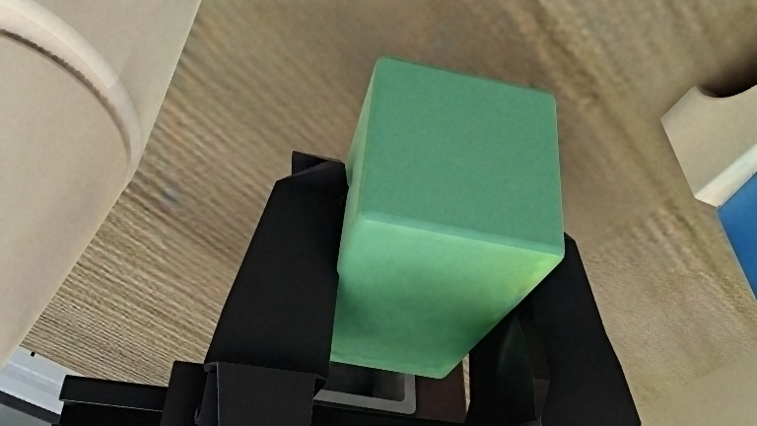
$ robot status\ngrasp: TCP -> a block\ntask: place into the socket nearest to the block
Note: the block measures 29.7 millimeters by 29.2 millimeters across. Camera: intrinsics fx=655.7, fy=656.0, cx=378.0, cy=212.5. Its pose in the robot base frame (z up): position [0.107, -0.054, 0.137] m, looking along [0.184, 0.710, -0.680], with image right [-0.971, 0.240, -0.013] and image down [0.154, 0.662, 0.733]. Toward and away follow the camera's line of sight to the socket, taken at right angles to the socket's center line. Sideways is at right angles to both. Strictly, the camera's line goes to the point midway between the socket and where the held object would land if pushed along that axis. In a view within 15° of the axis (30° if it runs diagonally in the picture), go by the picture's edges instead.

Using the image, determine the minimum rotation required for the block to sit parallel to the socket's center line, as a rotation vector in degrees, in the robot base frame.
[10, -6, -5]
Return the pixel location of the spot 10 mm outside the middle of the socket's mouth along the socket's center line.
(359, 317)
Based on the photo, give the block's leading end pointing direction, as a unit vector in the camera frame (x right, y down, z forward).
[-0.21, 0.49, 0.84]
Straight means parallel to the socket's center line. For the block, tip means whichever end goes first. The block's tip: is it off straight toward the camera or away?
Away, by 13°.
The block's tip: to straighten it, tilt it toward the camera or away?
Toward, by 13°.
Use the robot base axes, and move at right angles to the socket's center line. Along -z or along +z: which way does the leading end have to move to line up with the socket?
-z
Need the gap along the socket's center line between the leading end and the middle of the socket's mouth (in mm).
30.3 mm
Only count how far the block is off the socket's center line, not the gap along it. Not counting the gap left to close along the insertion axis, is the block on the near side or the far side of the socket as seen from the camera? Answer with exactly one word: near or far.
near
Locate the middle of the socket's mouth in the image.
(348, 338)
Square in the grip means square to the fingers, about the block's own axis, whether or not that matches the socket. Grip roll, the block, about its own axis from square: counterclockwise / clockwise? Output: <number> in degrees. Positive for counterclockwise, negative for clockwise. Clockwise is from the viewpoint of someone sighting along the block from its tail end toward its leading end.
-1
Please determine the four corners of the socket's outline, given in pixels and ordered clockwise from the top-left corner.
(297, 279), (403, 300), (404, 402), (284, 383)
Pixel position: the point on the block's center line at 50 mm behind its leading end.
(452, 178)
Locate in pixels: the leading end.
(382, 303)
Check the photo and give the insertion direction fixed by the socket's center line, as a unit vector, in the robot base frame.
[0.52, 0.85, 0.00]
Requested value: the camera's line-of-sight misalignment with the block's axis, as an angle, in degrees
25°
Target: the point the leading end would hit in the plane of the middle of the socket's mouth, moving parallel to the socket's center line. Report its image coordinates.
(345, 370)
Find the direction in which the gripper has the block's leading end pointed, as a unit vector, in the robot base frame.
[0.43, 0.88, -0.21]
